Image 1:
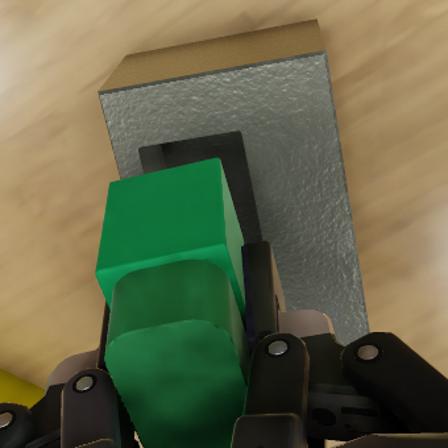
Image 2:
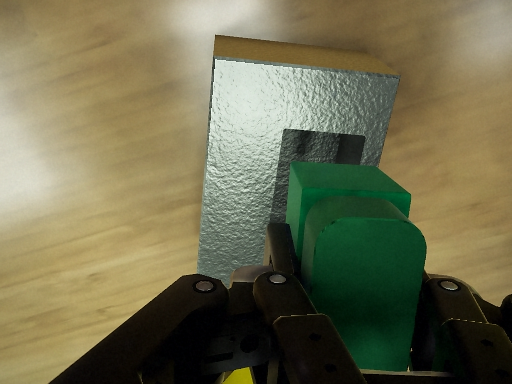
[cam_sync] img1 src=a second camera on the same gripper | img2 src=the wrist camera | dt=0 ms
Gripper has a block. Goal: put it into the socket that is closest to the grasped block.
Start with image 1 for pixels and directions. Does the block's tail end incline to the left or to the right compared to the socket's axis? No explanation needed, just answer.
right
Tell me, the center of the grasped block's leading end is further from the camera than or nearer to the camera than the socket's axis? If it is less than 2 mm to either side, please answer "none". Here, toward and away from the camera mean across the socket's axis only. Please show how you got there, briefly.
Image 1: leading end at (193, 258), socket at (209, 232)
Image 2: leading end at (325, 246), socket at (311, 205)
Let g be the gap along the axis, d the offset away from image 1's camera, and s the offset to the right in image 1
s ≈ -3.3 mm
In image 1 it looks 8.3 mm out along the axis: 0.45 g + 0.89 d + 0.01 s = 8.3
In image 2 it looks 16.0 mm out along the axis: 0.5 g - 0.59 d - 0.64 s = 16.0
Solving: g = 24.3 mm, d = -2.9 mm
So: nearer
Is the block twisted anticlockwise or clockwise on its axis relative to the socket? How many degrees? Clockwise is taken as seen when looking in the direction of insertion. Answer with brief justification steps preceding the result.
Across its leading end, its midline runs from (141, 269) to (246, 247)
Matched to the socket, that would run from (141, 267) to (246, 249)
So it's rolled about 3° anticlockwise
So: anticlockwise, 3 degrees
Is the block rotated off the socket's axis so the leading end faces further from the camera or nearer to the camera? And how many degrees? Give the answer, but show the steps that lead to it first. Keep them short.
If it were straight, the block would be seen about 29° from end-on
It's seen about 39° from end-on
Its tail end leans 39 - 29 = 10° further from the camera, so its leading end points nearer to the camera
So: nearer, 10 degrees
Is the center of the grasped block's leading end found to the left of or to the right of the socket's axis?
left
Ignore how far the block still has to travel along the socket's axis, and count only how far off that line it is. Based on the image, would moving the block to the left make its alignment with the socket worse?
Yes
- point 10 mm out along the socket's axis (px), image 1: (206, 247)
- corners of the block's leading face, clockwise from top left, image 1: (108, 182), (219, 156), (269, 326), (170, 345)
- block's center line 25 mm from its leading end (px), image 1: (194, 319)
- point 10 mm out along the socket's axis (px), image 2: (315, 217)
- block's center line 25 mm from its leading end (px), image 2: (337, 274)
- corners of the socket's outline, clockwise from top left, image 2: (283, 128), (366, 135), (335, 272), (262, 267)
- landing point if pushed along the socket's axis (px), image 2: (314, 214)
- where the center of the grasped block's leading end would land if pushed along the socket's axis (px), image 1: (200, 222)
